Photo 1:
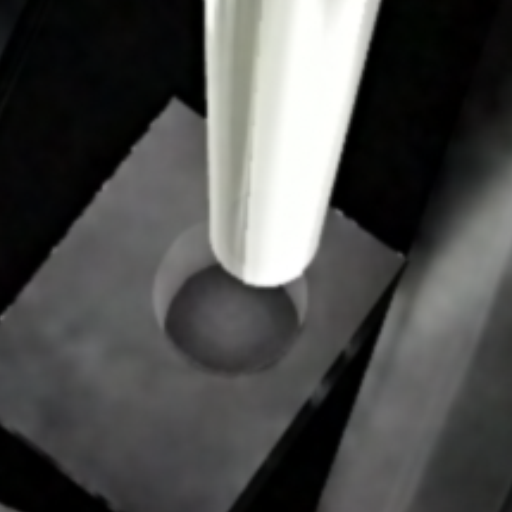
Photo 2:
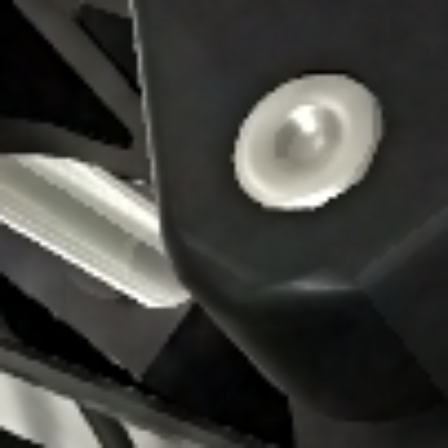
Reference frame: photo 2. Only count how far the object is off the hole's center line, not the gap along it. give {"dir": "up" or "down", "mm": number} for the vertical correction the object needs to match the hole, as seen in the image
{"dir": "up", "mm": 3.5}
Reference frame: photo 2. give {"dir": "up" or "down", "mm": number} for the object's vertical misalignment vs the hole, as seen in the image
{"dir": "down", "mm": 3.5}
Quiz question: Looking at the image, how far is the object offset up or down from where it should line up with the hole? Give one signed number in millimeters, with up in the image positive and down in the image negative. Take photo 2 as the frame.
-3.5 mm
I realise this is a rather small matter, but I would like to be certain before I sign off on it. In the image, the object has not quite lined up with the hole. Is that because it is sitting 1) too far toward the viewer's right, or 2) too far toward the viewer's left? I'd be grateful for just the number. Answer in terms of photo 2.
1
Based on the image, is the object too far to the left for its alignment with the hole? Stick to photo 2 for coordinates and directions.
No
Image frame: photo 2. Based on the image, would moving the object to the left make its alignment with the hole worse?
No
